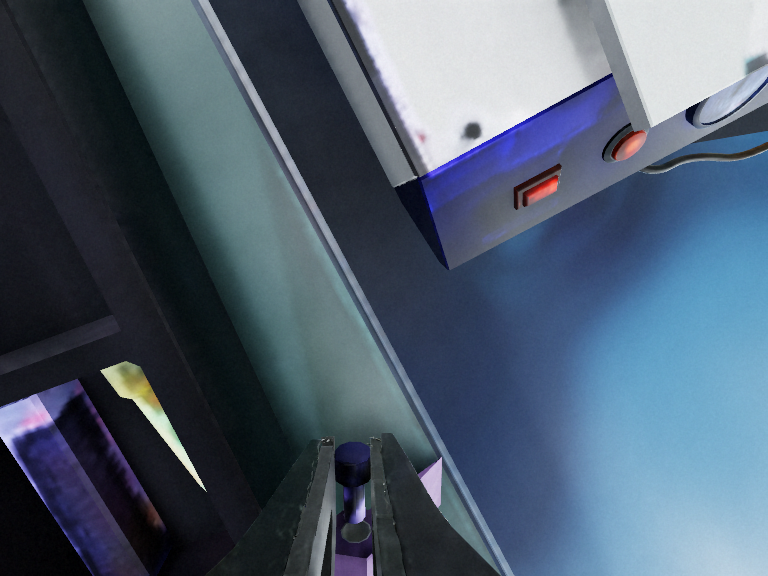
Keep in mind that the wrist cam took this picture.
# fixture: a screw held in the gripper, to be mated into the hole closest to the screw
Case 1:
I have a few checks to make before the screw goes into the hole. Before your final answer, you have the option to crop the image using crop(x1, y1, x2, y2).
crop(270, 430, 410, 570)
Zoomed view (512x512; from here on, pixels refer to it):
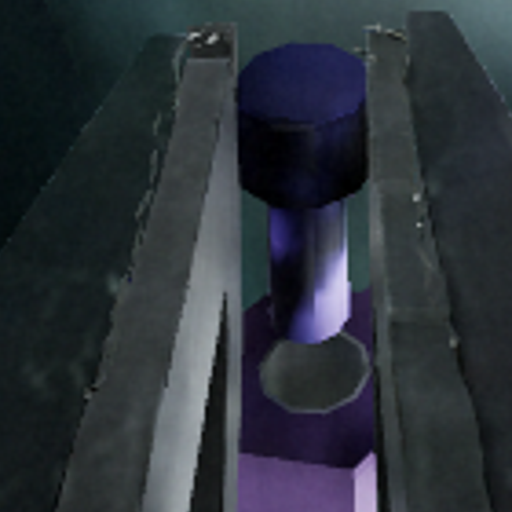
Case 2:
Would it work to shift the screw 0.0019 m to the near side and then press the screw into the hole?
Yes. It's already straight, so go ahead.
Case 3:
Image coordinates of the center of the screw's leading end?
[309, 319]
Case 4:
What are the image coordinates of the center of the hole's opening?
[314, 368]
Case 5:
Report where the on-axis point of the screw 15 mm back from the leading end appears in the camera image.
[303, 108]
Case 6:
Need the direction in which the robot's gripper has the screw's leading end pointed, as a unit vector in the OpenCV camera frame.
[0.01, 0.98, 0.22]
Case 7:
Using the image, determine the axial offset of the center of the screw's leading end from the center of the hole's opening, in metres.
0.0019 m
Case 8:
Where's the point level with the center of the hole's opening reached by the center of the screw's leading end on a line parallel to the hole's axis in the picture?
[309, 345]
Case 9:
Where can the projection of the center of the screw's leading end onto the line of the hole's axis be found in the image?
[314, 342]
